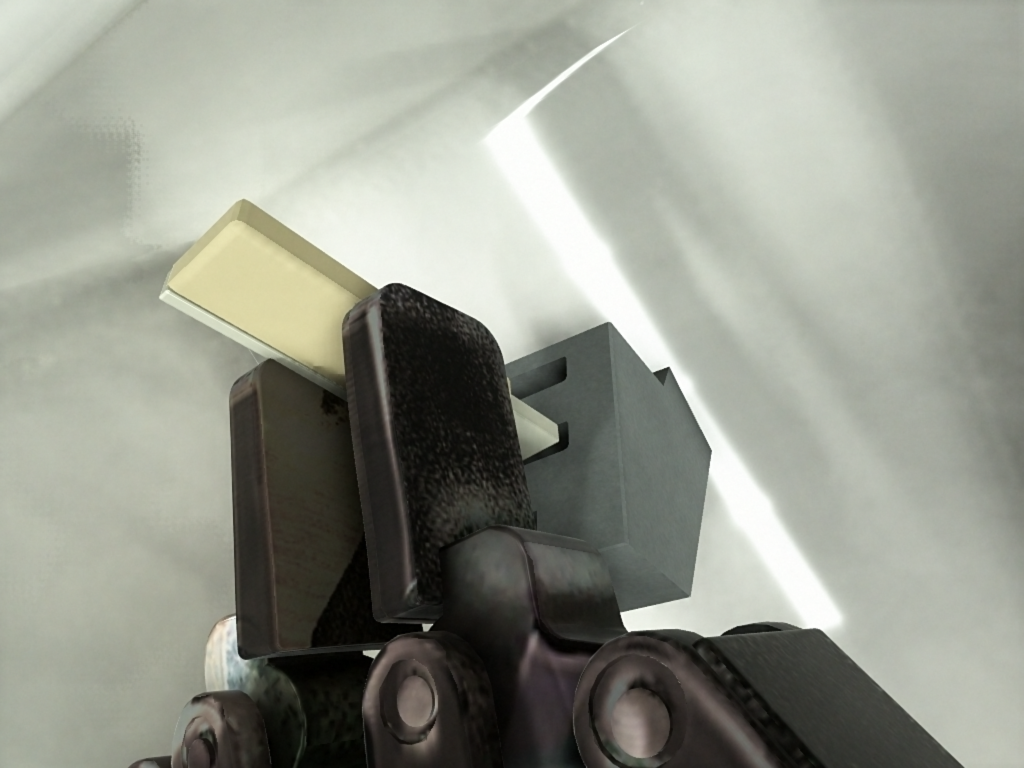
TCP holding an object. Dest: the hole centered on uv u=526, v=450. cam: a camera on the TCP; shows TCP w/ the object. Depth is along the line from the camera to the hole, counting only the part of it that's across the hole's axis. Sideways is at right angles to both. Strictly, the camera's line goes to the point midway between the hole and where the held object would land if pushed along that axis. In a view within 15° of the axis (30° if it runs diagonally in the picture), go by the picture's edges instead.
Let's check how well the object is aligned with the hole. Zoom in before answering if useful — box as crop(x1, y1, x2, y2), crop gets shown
crop(230, 140, 760, 670)
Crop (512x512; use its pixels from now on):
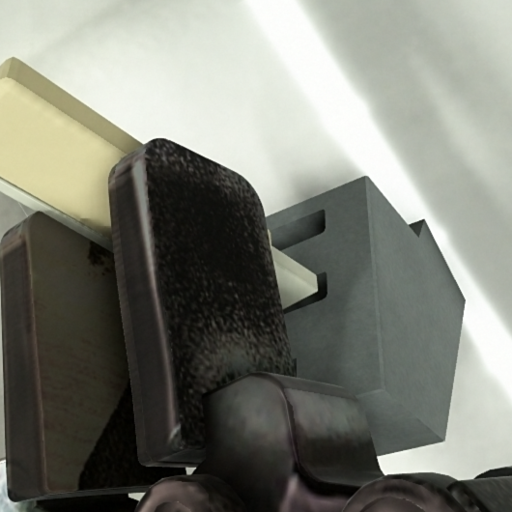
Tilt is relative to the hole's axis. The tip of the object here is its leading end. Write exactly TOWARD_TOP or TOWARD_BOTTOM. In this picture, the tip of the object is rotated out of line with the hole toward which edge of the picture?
TOWARD_TOP
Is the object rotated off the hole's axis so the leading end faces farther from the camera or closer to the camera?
Closer
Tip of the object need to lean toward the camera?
No
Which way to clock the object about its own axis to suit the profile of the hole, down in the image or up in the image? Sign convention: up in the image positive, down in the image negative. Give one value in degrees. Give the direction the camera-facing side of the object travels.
-3.3
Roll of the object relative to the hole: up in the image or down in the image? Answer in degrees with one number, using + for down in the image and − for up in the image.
-3.3
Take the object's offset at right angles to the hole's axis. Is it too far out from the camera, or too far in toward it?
Too far in toward the camera, 8.3 mm.
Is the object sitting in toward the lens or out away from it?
in
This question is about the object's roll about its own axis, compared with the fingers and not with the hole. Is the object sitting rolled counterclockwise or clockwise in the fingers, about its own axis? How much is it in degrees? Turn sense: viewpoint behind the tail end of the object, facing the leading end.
Counterclockwise, 3.4 degrees
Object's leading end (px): (289, 298)
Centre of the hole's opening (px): (286, 300)
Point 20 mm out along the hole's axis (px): (216, 239)
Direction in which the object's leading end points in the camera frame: [0.67, 0.45, 0.59]
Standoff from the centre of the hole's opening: 7.8 mm
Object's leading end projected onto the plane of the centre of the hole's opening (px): (314, 321)
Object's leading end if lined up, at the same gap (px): (260, 278)
